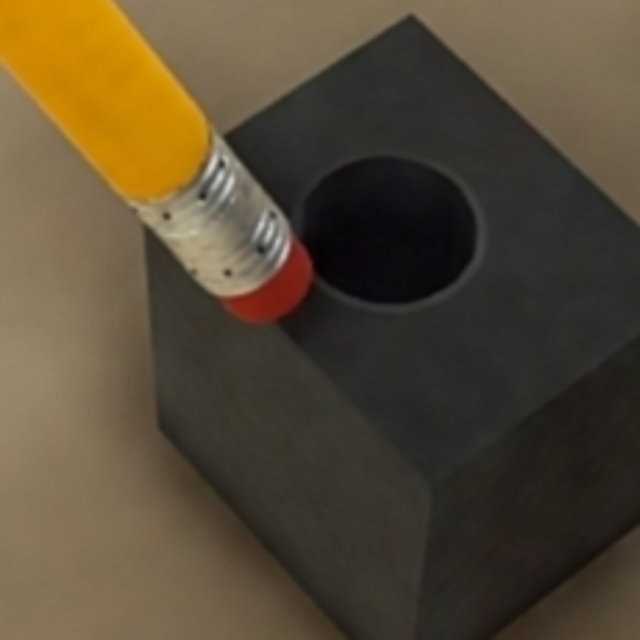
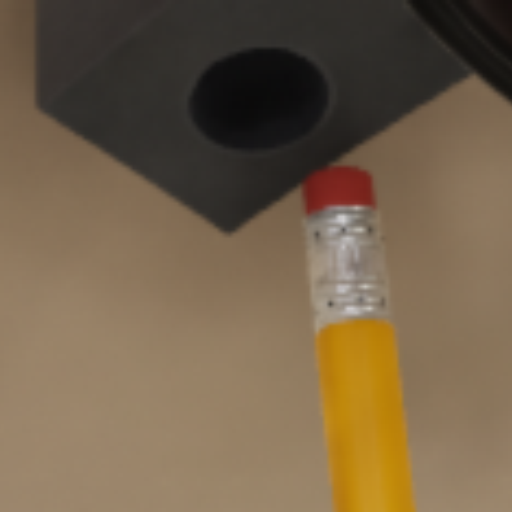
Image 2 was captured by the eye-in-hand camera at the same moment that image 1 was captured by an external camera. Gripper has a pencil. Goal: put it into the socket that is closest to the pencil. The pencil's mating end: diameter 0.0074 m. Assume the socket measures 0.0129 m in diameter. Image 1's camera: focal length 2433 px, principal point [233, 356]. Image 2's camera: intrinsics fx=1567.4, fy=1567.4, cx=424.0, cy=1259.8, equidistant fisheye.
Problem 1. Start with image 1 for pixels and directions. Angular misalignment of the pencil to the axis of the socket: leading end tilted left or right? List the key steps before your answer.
Leading end at [271, 284]
30 mm back along its center line: [57, 31]
If it were straight, that would be at [273, 5]
The difference has a component of 217.5 px left
At about 16.86 px/mm, that's 217.5 / 16.86 = 12.9 mm
Its back end leans asin(12.9 / 30) = 25° that way, so its leading end points right
So: right
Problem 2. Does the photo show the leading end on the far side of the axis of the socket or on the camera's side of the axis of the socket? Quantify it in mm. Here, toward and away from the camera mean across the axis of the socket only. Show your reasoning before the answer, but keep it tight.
Image 1: leading end at [271, 284], socket at [388, 229]
Image 2: leading end at [336, 178], socket at [259, 100]
Let g be the gap along the axis, d the offset away from image 1's camera, and s the offset to the right in image 1
s ≈ -8.1 mm
In image 1 it looks -4.4 mm out along the axis: 0.56 g + 0.83 d + 0.03 s = -4.4
In image 2 it looks 6.1 mm across the axis (right is positive): -0.99 d + 0.13 s = 6.1
Solving: g = 3.3 mm, d = -7.2 mm
So: camera's side, 7.2 mm
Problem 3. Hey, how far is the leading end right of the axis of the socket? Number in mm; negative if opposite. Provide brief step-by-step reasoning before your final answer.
Leading end at [271, 284], socket at [388, 229]
Gap along the axis ≈ 3.1 mm
Pushed straight in, it lands at [270, 308]
Its miss has a component of 113.6 px left
Scale that way ≈ 14.11 px/mm
Offset = 113.6 / 14.11 = 8.1 mm
So: -8.1
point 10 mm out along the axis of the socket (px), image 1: [394, 146]
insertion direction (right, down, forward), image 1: [0.01, 0.52, 0.86]
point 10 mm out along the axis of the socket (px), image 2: [269, 163]
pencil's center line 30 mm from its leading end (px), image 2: [369, 462]
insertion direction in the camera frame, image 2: [-0.15, -0.97, 0.18]
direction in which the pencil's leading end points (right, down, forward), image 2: [-0.11, -0.96, -0.26]
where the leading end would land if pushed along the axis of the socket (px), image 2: [333, 158]
